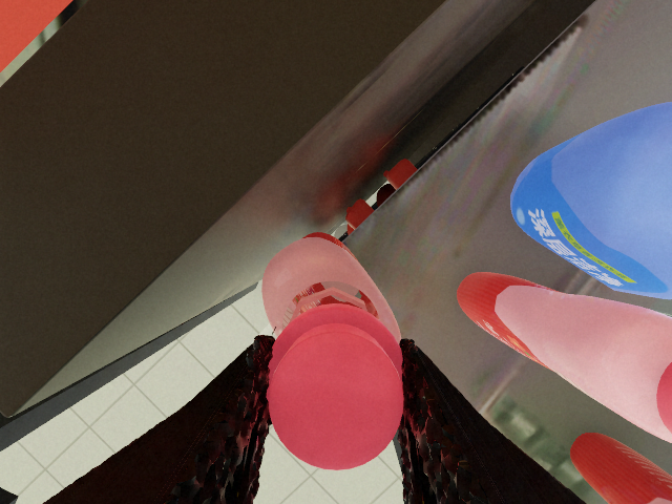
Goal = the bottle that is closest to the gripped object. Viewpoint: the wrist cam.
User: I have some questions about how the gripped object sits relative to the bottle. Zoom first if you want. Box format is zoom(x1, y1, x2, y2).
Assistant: zoom(260, 210, 490, 440)
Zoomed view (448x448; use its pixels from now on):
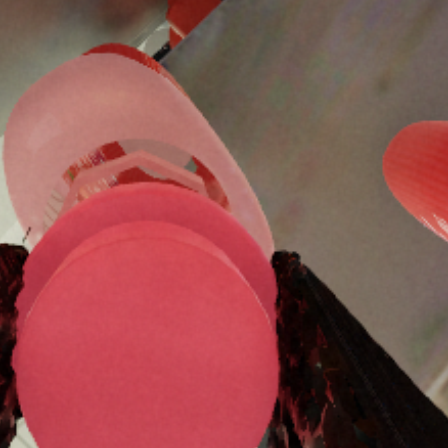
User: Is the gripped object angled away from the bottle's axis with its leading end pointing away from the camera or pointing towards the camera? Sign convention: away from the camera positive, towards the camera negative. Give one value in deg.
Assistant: +7
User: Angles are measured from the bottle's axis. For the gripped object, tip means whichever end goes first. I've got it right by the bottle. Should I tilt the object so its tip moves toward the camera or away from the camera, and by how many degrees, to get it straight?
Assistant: Tip toward the camera, 7°
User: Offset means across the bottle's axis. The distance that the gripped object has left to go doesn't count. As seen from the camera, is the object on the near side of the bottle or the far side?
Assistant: far
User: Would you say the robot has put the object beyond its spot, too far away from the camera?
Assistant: Yes
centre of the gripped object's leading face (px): (147, 311)
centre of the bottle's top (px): (136, 246)
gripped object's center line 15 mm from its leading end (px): (147, 340)
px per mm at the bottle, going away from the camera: 5.9
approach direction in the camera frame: [0.00, -0.04, 1.00]
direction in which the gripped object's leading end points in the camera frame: [0.00, 0.09, 1.00]
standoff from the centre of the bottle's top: 18.3 mm
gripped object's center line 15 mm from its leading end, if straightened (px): (147, 356)
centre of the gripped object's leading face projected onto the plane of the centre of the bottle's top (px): (147, 271)
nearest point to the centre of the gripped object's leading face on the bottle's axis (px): (135, 281)
